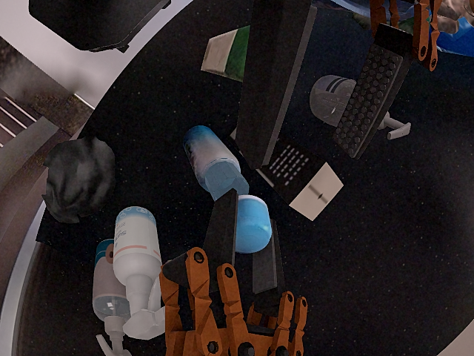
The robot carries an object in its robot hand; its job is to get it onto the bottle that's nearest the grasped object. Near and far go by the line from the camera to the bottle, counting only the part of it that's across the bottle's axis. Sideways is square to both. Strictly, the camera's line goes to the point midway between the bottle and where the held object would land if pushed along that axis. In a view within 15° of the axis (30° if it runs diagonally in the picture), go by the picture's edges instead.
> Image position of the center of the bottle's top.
(231, 193)
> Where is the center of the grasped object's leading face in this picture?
(245, 212)
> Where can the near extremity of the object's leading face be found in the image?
(235, 196)
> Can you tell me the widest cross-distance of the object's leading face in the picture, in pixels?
46
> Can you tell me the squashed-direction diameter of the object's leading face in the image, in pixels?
33
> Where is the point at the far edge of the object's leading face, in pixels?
(253, 227)
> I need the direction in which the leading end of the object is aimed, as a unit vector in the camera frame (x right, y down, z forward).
[-0.02, -0.55, 0.83]
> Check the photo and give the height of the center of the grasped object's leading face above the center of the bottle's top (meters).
0.0153
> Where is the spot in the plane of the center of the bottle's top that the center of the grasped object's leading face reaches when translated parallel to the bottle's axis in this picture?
(238, 202)
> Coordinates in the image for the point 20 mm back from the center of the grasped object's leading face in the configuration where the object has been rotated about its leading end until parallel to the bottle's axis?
(255, 228)
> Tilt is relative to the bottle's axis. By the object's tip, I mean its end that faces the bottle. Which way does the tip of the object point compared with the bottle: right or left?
Right
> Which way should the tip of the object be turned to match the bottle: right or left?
Left
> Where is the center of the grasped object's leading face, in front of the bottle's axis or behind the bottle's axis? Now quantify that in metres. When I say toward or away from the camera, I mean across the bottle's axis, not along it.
0.0131 m behind
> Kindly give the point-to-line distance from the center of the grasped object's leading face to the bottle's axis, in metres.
0.0131
